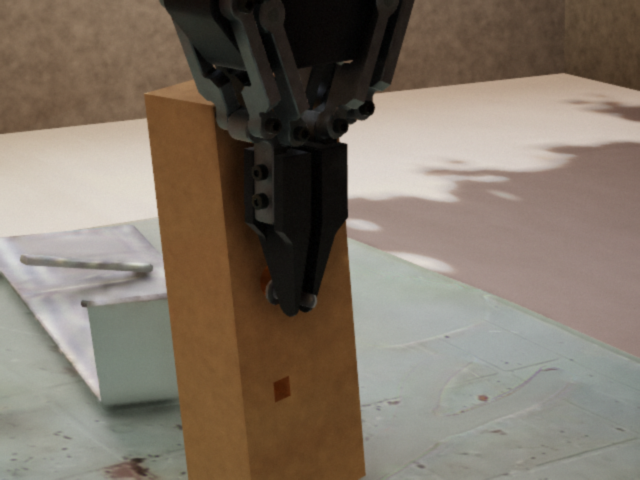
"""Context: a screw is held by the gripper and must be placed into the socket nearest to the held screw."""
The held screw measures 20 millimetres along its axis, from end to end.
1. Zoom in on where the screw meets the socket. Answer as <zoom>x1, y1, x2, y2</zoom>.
<zoom>230, 220, 330, 320</zoom>
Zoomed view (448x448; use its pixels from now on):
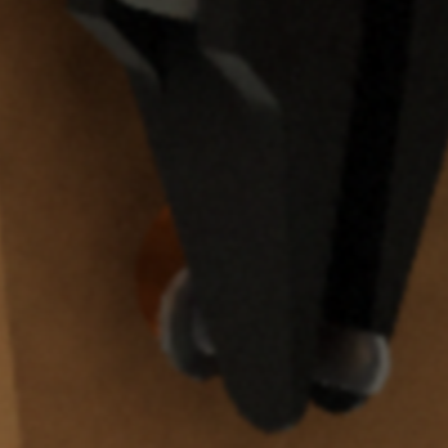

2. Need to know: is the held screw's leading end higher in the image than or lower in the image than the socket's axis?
Lower

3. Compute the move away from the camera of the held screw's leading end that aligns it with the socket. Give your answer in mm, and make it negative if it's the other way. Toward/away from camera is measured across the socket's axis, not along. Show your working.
Leading end at (186, 315), socket at (187, 270)
Gap along the axis ≈ 5.1 mm
Pushed straight in, it lands at (142, 303)
Its miss has a component of 34.7 px toward the camera
Scale that way ≈ 8.86 px/mm
Offset = 34.7 / 8.86 = 3.9 mm
Answer: 3.9

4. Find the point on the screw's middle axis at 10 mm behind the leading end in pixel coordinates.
(273, 339)

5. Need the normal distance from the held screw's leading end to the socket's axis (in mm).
5.2 mm
